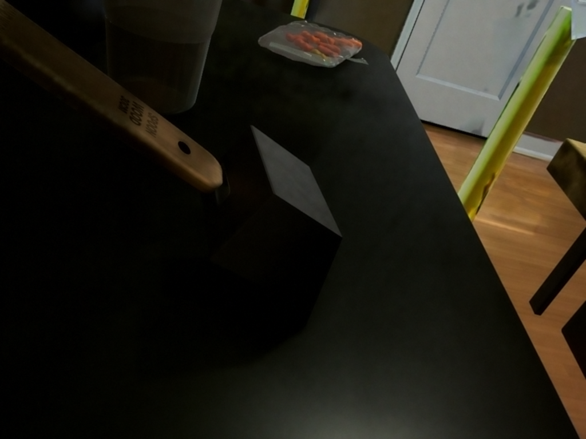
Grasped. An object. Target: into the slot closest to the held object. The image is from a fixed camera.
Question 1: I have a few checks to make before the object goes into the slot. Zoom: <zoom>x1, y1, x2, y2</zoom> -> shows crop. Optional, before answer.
<zoom>50, 0, 330, 280</zoom>
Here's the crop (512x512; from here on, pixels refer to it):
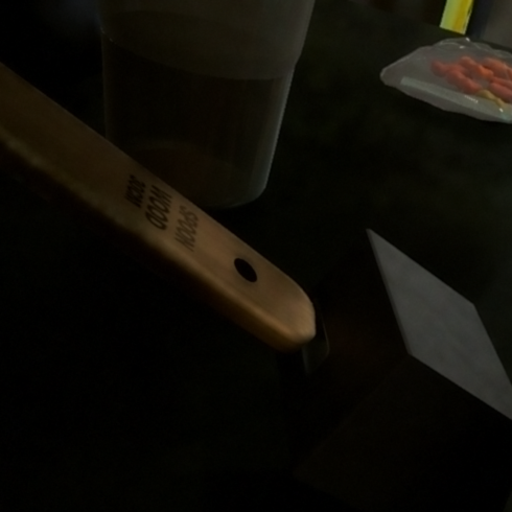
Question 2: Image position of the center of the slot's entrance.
[312, 335]
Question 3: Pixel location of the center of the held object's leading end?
[307, 332]
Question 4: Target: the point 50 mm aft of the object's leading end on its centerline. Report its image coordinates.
[111, 190]
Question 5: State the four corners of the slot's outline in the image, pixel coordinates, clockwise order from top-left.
[317, 298], [328, 351], [306, 375], [296, 320]
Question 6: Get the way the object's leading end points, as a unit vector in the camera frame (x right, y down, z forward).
[0.65, 0.49, 0.58]
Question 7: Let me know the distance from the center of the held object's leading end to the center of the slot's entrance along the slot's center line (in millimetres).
1.2 mm
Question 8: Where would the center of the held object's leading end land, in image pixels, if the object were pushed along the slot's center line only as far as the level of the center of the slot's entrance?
[311, 334]
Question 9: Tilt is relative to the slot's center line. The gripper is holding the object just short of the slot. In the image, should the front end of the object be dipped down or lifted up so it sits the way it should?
up
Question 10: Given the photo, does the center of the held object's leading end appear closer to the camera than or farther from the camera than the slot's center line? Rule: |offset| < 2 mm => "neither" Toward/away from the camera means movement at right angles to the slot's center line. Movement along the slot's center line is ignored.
neither
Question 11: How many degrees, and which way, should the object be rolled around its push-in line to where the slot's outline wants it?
8.1° counterclockwise.
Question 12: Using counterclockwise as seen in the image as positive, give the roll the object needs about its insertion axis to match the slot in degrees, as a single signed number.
8.1
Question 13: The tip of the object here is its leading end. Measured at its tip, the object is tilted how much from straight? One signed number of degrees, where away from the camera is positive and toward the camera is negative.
+1.9°
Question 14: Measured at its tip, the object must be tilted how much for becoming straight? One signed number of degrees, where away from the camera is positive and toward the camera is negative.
-1.9°
